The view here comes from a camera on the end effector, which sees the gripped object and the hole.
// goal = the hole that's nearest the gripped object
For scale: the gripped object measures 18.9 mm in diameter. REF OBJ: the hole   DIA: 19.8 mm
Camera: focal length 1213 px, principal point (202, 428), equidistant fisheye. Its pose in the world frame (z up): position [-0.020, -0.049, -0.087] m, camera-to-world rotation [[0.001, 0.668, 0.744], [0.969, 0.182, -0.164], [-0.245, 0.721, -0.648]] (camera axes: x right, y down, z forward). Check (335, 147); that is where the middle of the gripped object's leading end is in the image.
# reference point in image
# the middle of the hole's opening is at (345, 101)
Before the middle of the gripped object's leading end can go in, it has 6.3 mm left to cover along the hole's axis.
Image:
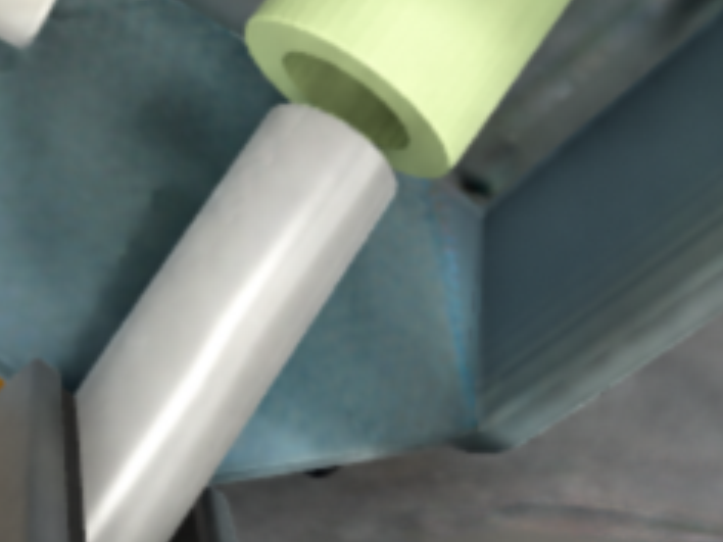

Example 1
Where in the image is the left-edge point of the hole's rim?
(282, 56)

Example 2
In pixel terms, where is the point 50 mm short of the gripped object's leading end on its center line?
(115, 476)

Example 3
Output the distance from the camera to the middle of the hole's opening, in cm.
15.9 cm

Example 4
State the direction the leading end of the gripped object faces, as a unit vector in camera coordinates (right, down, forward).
[0.54, -0.83, 0.13]

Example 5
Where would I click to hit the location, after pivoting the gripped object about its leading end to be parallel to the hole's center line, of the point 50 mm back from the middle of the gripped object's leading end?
(102, 468)

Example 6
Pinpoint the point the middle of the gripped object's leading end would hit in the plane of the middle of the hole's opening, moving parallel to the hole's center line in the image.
(363, 109)

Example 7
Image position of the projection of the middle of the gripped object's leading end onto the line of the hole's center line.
(317, 138)

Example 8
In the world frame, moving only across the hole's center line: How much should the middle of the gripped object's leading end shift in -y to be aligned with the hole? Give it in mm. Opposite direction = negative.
+2.6

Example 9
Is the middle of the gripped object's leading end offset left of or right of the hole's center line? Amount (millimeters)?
Right, 2.5 mm

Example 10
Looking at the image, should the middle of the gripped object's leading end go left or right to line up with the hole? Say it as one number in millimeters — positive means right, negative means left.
-2.5

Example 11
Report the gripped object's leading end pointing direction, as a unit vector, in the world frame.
[-0.45, 0.35, -0.82]

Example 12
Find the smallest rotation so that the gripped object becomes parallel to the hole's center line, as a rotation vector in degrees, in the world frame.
[4, 5, 0]

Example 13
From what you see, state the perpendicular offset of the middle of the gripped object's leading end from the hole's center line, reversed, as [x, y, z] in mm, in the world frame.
[0.2, -2.6, -1.5]

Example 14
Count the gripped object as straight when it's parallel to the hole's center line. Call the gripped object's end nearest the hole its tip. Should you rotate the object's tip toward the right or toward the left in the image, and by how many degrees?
Toward the right, 2°

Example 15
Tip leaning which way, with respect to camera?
Away from the camera.

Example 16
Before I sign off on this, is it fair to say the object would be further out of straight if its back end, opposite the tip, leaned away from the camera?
No
